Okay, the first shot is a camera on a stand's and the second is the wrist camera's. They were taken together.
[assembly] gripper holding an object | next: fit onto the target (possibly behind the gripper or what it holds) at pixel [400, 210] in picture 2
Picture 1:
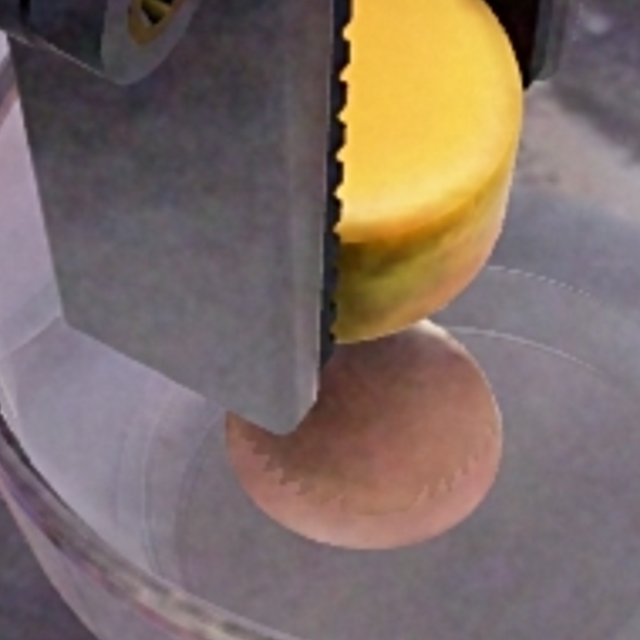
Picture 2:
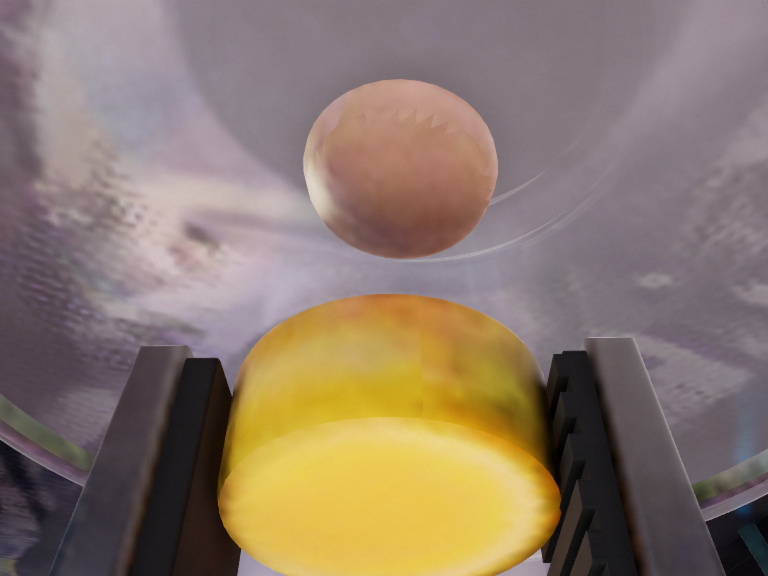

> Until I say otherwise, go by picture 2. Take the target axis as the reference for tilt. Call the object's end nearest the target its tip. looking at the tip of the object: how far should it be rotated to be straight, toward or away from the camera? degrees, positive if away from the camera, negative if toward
-6°
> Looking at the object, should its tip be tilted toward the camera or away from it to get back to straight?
toward
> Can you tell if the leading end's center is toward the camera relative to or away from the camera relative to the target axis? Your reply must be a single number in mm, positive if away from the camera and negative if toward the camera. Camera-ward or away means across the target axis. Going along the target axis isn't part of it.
6
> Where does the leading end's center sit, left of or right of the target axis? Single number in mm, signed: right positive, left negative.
0
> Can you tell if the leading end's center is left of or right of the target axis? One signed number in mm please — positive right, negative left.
0
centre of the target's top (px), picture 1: (364, 383)
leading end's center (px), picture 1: (314, 184)
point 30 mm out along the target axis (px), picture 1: (372, 158)
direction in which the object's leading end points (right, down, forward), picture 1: [-0.08, 0.54, 0.84]
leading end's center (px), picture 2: (389, 398)
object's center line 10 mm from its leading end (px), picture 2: (386, 481)
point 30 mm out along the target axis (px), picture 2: (392, 431)
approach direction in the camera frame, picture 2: [0.04, -0.75, 0.66]
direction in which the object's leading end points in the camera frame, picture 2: [0.03, -0.68, 0.74]
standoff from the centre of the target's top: 23 mm
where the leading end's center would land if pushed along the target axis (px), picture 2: (396, 244)
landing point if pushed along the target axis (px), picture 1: (313, 351)
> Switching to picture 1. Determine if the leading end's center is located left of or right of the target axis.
left
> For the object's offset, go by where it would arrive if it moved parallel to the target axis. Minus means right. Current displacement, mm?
5 mm
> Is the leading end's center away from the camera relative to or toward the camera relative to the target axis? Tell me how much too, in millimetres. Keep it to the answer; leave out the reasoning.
away, 3 mm
